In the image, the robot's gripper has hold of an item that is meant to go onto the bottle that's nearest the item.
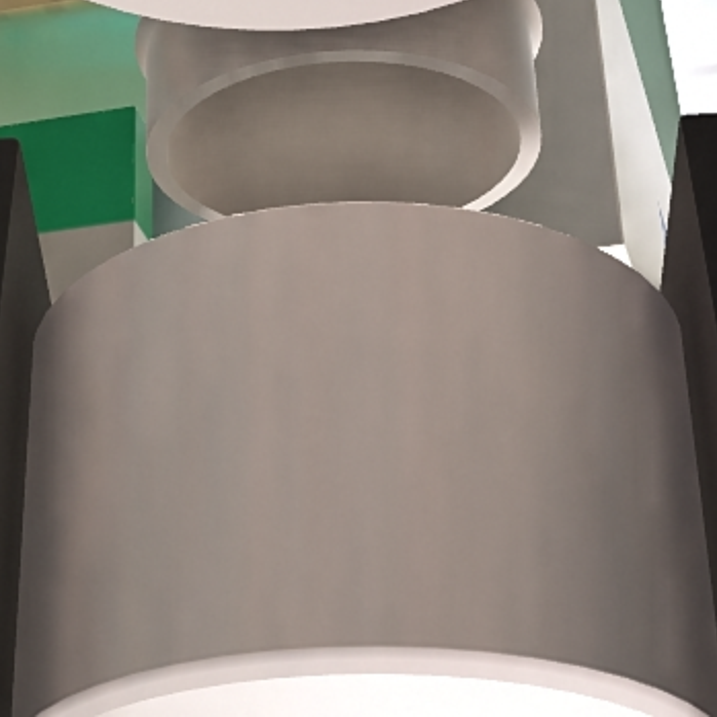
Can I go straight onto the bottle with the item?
No. Tilt the item's back end 4 degrees farther from the camera, pivoting on its leading end. Then guide it straight on.
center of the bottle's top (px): (342, 153)
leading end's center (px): (354, 365)
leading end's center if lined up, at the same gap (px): (352, 367)
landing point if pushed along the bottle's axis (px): (344, 151)
